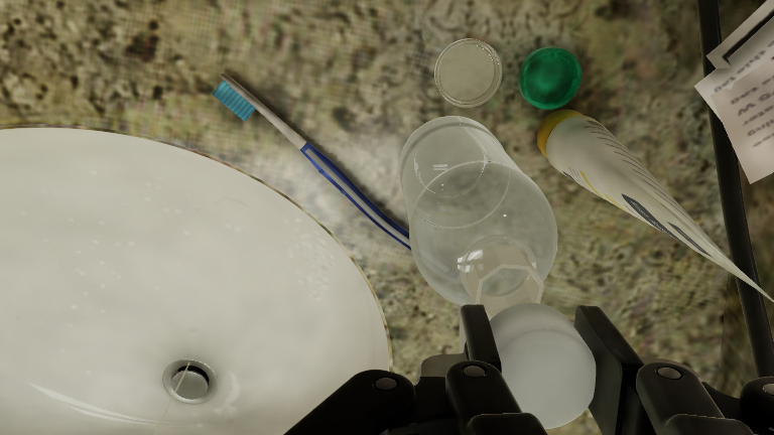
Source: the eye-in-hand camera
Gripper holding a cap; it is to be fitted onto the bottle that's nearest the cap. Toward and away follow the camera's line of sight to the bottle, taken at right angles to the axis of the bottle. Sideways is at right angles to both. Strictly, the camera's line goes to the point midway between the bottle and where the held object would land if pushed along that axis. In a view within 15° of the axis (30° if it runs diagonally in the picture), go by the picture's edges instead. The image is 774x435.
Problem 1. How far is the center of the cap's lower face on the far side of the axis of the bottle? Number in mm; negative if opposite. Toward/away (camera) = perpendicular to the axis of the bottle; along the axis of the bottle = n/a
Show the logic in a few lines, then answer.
Leading end at (528, 350), bottle at (509, 294)
Gap along the axis ≈ 30.2 mm
Pushed straight on, it lands at (506, 298)
Its miss has a component of 1.9 px away from the camera
Scale that way ≈ 2.59 px/mm
Offset = 1.9 / 2.59 = 0.7 mm
So: 0.7

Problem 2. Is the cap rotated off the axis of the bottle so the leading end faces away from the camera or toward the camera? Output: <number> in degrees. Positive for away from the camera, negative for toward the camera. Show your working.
If it were straight, the cap would be seen about 37° from end-on
It's seen about 26° from end-on
Its rear end leans 37 - 26 = 11° toward the camera, so its leading end points away from the camera
So: 11
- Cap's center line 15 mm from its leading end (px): (540, 374)
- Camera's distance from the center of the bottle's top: 19.6 cm
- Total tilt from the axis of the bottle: 11°
